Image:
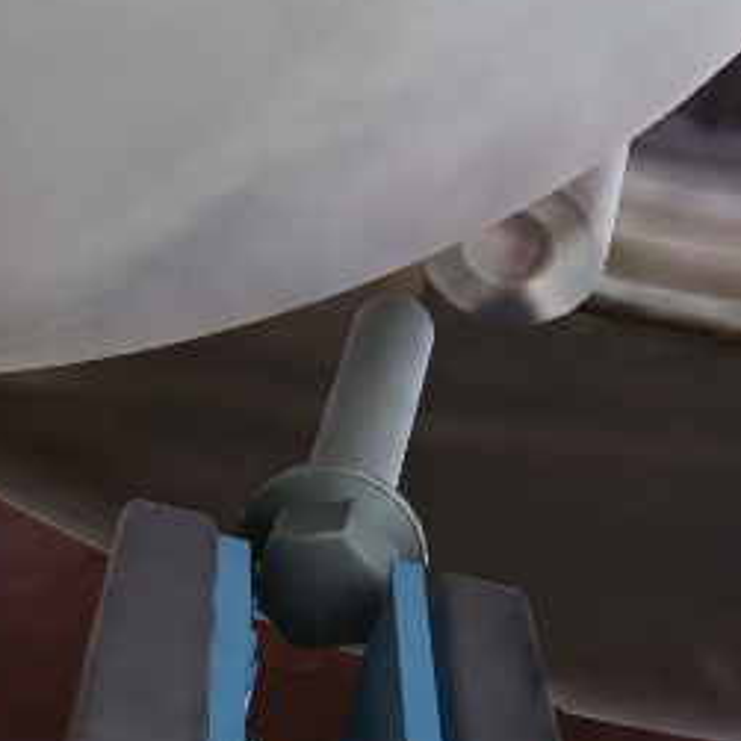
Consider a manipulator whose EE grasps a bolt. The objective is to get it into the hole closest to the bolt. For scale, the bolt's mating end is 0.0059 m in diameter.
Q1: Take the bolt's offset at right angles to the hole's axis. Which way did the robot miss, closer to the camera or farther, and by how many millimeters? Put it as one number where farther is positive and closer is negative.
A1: -2 mm
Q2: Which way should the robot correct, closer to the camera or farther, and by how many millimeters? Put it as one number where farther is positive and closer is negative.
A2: +2 mm
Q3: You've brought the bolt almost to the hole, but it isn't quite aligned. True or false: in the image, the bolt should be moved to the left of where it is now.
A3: False
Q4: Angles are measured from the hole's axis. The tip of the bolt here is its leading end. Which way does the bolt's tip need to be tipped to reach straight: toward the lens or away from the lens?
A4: Toward the lens, by 9°.
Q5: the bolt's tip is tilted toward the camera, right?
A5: no
